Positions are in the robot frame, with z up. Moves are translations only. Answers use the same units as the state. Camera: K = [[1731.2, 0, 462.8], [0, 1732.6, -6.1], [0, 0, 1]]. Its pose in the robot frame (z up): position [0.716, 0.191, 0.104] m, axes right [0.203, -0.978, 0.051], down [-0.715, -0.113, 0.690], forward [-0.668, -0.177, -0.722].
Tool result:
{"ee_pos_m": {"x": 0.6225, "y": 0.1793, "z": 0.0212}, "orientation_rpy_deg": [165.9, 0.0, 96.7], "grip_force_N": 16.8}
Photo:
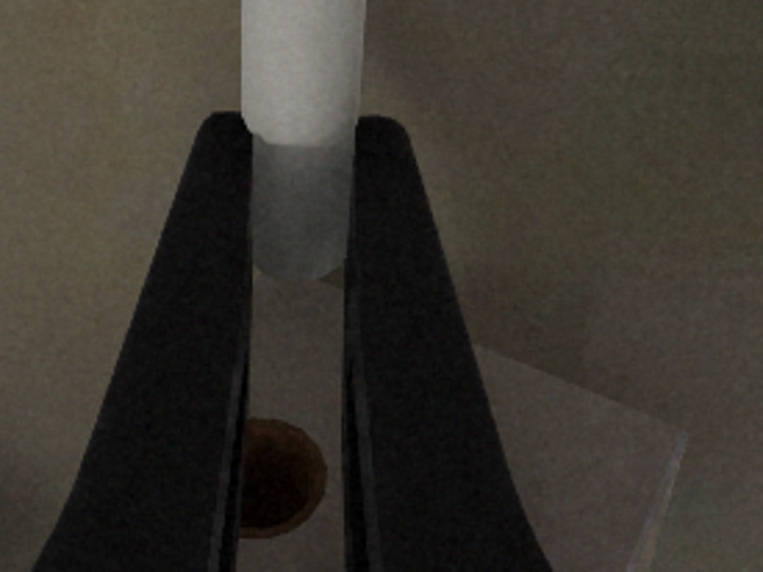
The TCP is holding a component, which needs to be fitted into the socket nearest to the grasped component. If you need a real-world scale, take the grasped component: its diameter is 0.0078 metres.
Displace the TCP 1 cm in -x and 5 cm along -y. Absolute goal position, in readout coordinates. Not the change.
{"x": 0.6125, "y": 0.1293, "z": 0.0212}
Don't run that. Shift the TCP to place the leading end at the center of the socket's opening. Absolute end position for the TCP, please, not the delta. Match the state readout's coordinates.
{"x": 0.5903, "y": 0.1781, "z": 0.0212}
